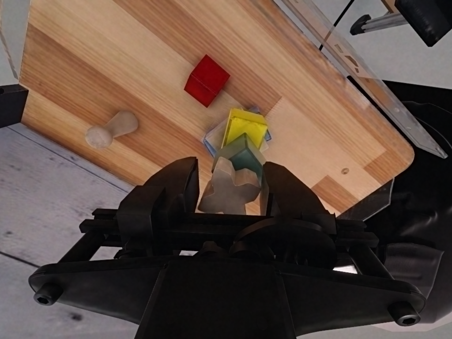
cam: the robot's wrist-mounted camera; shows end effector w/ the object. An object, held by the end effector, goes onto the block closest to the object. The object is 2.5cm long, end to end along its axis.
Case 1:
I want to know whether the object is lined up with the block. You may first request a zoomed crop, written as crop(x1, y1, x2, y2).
crop(170, 120, 310, 260)
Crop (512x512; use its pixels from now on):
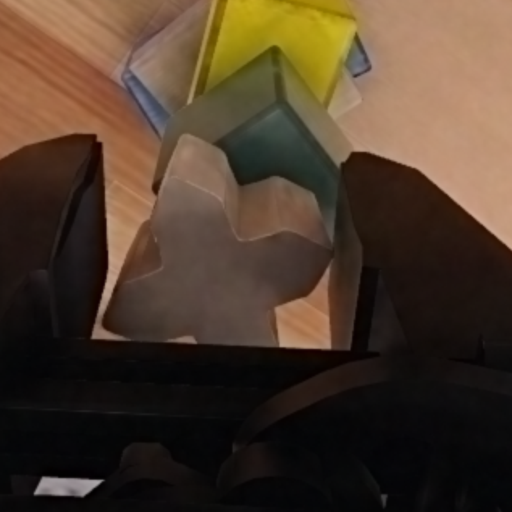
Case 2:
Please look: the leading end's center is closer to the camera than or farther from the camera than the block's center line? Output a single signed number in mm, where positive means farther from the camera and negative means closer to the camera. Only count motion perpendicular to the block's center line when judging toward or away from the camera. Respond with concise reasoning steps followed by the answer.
Leading end at (219, 225), block at (263, 207)
Gap along the axis ≈ 6.2 mm
Pushed straight on, it lands at (220, 206)
Its miss has a component of 1.7 px closer to the camera
Scale that way ≈ 4.81 px/mm
Offset = 1.7 / 4.81 = 0.4 mm
Answer: -0.4
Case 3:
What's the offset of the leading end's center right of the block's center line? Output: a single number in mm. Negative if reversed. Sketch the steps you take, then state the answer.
Leading end at (219, 225), block at (263, 207)
Gap along the axis ≈ 6.2 mm
Pushed straight on, it lands at (220, 206)
Its miss has a component of 43.2 px left
Scale that way ≈ 5.67 px/mm
Offset = 43.2 / 5.67 = 7.6 mm
Answer: -7.6
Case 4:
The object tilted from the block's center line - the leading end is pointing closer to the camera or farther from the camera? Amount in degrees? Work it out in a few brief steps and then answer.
Leading end at (219, 225)
20 mm back along its center line: (216, 274)
If it were straight, that would be at (216, 302)
The difference has a component of 25.1 px closer to the camera
At about 5.54 px/mm, that's 25.1 / 5.54 = 4.5 mm
Its rear end leans asin(4.5 / 20) = 13° that way, so its leading end points farther from the camera
Answer: Farther, 13°
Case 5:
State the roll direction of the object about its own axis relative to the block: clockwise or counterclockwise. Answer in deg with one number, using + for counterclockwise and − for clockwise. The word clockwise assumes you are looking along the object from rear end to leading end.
+28
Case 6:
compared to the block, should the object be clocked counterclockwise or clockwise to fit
clockwise
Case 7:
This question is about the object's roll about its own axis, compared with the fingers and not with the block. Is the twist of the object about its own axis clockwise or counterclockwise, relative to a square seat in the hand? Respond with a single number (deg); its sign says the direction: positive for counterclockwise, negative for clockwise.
-23
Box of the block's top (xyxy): [147, 99, 379, 298]
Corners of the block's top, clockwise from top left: (147, 191), (283, 99), (379, 223), (246, 298)
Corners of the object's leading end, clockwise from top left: (183, 130), (318, 192), (253, 313), (124, 257)
